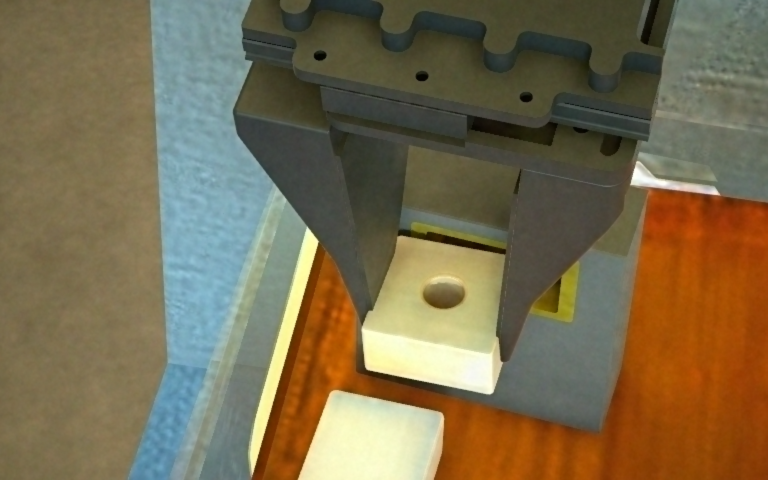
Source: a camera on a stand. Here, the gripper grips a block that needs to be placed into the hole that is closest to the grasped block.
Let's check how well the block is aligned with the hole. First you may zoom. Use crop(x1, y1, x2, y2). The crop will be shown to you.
crop(230, 50, 600, 420)
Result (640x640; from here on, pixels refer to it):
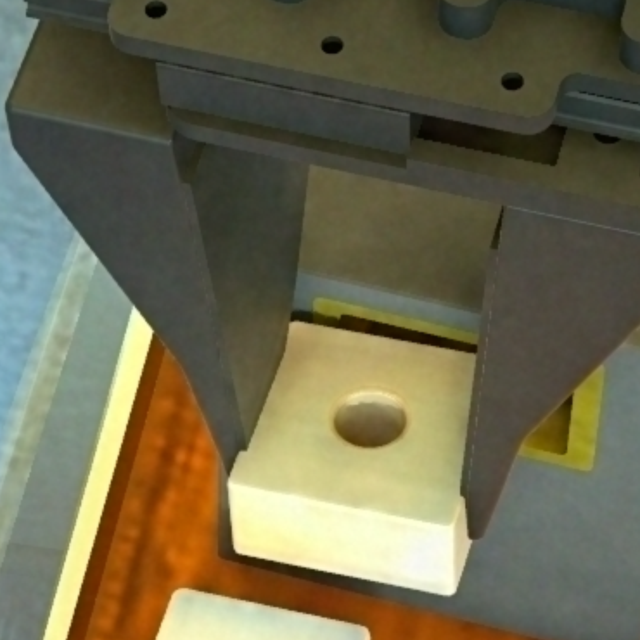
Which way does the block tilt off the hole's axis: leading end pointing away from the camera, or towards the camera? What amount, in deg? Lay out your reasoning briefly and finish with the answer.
Leading end at [399, 373]
30 mm back along its center line: [340, 542]
If it were straight, that would be at [334, 529]
The difference has a component of 10.2 px away from the camera
At about 4.93 px/mm, that's 10.2 / 4.93 = 2.1 mm
Its tail end leans asin(2.1 / 30) = 4° that way, so its leading end points towards the camera
=> 4° towards
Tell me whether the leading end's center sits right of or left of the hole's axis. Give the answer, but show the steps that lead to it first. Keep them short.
Leading end at [399, 373], hole at [453, 384]
Gap along the axis ≈ 1.5 mm
Pushed straight in, it lands at [402, 366]
Its miss has a component of 54.8 px left
Scale that way ≈ 7.34 px/mm
Offset = 54.8 / 7.34 = 7.5 mm
=> Left
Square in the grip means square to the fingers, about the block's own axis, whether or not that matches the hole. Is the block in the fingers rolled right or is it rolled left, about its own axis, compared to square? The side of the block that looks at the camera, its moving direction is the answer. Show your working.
Across its leading end, its midline runs from [291, 353] to [508, 393]
Square in the fingers, that would run from [291, 349] to [508, 397]
So it's rolled about 3° left
=> Left
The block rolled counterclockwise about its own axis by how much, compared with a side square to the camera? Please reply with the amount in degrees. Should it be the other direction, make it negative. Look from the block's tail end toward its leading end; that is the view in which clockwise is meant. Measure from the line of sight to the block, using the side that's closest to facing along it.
+14
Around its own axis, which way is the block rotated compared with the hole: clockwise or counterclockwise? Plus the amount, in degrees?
3° counterclockwise
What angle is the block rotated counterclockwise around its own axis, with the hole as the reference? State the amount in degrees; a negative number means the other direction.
+3
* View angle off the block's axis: 51°
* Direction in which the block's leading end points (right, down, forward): [0.28, -0.73, 0.63]
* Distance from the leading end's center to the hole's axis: 7.5 mm
